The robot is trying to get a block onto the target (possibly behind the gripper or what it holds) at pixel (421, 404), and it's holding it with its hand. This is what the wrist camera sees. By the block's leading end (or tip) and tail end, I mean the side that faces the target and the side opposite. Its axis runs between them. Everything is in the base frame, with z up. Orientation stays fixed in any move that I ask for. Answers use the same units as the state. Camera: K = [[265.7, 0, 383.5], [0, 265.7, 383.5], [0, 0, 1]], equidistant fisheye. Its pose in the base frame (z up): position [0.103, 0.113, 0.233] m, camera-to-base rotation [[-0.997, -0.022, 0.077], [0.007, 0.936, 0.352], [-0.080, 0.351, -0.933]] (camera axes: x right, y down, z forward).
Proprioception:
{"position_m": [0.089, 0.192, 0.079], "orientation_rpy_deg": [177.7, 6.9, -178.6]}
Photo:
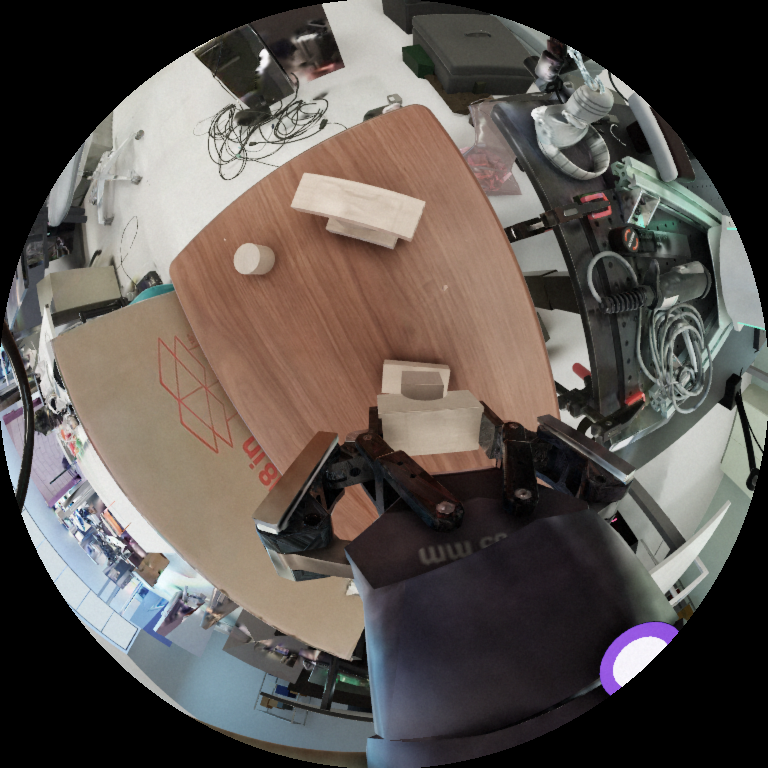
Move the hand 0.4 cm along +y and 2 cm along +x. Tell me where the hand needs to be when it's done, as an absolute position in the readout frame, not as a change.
[0.109, 0.196, 0.079]
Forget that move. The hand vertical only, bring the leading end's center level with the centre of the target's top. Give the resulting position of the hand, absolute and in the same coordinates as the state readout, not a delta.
[0.089, 0.192, 0.073]
